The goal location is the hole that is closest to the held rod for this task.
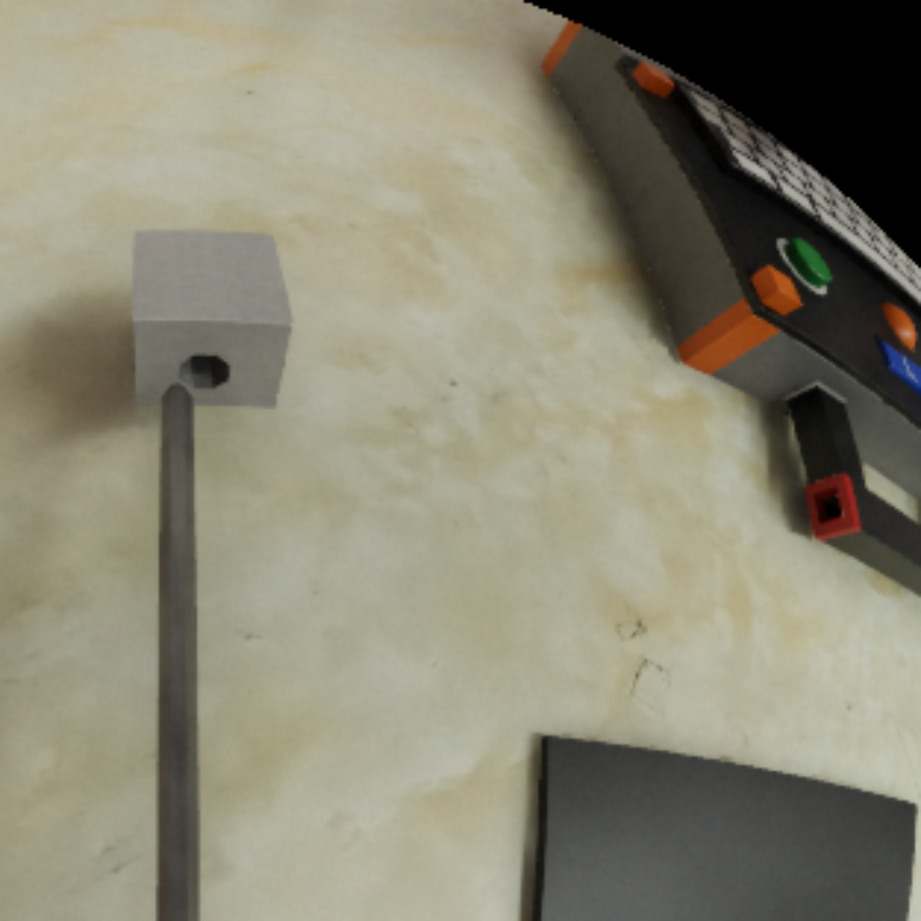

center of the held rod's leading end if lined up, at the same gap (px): (205, 392)

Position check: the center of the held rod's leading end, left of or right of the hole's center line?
left
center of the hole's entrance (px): (204, 372)

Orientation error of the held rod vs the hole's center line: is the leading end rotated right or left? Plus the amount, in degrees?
1.2° right
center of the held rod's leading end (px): (176, 386)

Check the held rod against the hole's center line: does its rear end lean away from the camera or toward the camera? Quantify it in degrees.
0.9° toward
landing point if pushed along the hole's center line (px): (176, 366)
